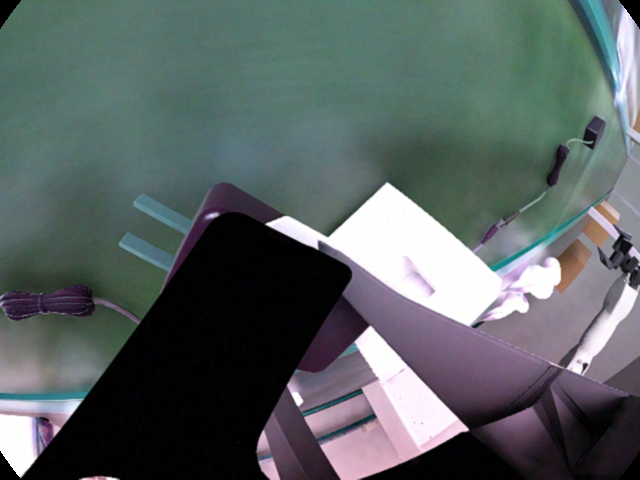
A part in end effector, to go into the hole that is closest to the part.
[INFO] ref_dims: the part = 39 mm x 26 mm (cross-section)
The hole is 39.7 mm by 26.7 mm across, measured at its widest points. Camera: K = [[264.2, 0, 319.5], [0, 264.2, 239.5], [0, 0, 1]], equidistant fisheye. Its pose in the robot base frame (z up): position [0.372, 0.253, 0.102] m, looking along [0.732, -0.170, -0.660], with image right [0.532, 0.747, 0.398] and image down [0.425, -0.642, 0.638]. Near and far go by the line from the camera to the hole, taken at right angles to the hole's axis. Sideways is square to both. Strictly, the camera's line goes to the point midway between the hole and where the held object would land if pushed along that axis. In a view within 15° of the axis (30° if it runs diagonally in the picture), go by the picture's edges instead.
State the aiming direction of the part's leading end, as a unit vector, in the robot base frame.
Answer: [0.94, 0.20, 0.28]
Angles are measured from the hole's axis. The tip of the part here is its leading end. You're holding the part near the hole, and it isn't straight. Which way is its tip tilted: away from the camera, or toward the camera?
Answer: toward
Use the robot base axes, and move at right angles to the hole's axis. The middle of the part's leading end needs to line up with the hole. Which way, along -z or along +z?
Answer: -z
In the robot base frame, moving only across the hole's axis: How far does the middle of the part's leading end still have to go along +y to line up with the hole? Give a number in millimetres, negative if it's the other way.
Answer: 14
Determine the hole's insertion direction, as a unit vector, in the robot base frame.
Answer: [1.00, 0.00, 0.00]
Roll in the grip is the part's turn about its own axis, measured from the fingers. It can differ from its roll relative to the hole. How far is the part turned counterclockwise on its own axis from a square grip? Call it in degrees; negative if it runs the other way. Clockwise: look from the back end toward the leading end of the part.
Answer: 0.7
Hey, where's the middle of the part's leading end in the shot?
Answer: (343, 318)
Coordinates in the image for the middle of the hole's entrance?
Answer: (390, 297)
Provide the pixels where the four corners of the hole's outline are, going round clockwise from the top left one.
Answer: (346, 303), (404, 252), (438, 289), (374, 344)
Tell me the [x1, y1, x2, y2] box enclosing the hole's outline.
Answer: [346, 252, 438, 344]
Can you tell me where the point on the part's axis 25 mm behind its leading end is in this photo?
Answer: (285, 295)
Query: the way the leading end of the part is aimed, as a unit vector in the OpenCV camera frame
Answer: [0.76, 0.44, 0.47]
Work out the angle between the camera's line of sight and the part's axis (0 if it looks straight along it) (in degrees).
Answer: 49.9
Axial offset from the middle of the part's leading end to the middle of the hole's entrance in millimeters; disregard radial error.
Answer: 36 mm
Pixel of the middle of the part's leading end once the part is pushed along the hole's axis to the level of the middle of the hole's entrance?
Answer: (378, 332)
